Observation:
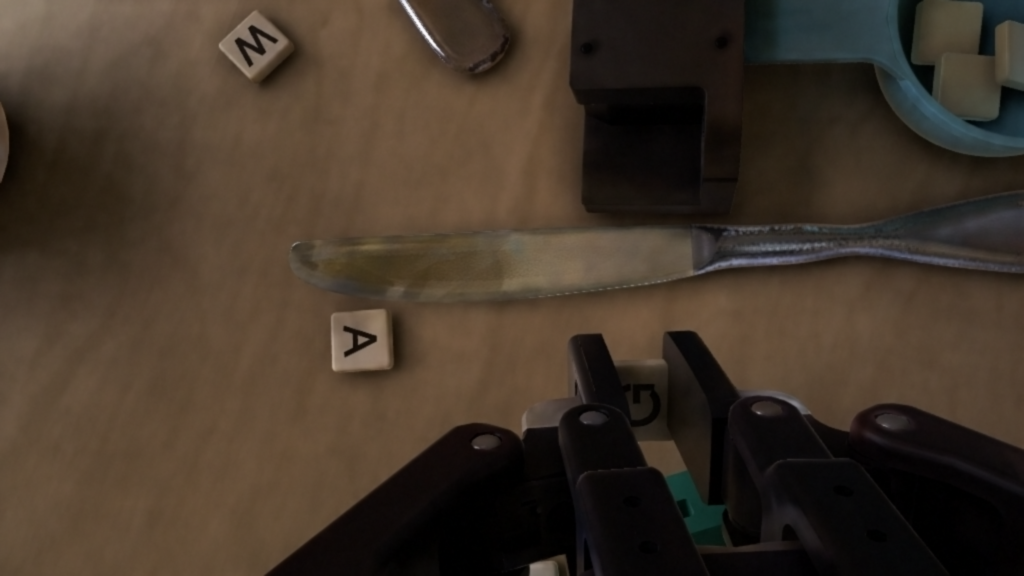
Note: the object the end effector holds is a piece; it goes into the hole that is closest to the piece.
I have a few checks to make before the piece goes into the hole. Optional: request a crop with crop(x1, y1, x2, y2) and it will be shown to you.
crop(510, 316, 770, 576)
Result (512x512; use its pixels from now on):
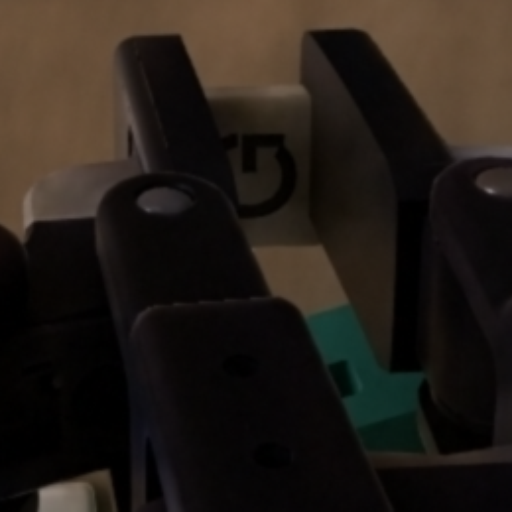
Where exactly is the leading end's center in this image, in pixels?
(246, 242)
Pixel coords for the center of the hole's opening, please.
(274, 399)
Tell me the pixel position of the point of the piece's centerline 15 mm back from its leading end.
(243, 123)
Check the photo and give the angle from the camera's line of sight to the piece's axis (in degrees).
64.3 deg
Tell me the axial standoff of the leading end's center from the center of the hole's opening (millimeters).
22.3 mm
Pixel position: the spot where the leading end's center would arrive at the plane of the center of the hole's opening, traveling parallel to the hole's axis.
(290, 397)
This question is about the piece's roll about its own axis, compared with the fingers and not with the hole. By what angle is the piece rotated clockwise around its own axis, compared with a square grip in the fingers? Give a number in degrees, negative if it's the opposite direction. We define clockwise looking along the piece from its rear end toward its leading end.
6.3
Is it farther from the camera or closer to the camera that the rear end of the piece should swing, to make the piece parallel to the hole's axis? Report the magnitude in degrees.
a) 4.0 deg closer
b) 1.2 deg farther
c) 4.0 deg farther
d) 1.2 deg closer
a
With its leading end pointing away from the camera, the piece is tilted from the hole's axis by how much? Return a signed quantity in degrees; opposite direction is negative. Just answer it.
-4.0
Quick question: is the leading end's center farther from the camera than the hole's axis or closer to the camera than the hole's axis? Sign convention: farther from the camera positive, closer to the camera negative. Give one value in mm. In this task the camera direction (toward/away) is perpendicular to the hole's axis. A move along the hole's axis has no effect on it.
-0.4
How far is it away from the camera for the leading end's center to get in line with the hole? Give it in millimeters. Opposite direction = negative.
0.4
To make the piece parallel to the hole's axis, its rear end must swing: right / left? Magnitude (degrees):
left, 13.3 deg
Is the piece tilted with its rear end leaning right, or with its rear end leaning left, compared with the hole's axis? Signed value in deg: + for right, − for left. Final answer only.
13.3
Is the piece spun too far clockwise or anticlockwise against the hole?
clockwise
